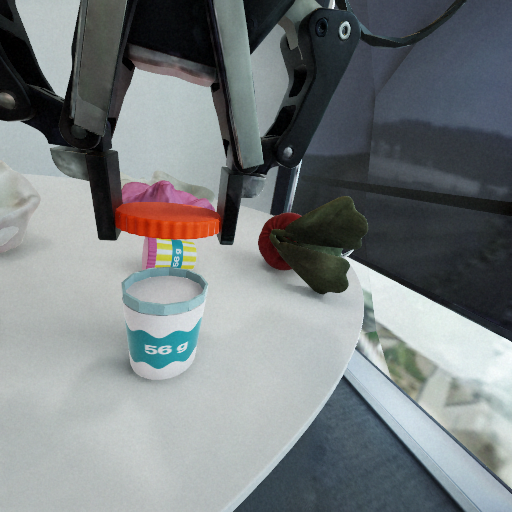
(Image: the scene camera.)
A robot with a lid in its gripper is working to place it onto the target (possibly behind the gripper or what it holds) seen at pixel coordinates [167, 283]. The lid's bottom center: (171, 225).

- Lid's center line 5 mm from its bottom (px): (171, 216)
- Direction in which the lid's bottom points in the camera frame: [-0.13, 0.94, 0.33]
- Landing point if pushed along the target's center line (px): (168, 282)
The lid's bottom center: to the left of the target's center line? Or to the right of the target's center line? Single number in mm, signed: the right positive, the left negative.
0.9
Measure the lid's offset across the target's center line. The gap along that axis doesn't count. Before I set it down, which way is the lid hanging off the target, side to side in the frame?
Right
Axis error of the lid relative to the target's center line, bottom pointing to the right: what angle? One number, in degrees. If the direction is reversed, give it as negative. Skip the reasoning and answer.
1.4
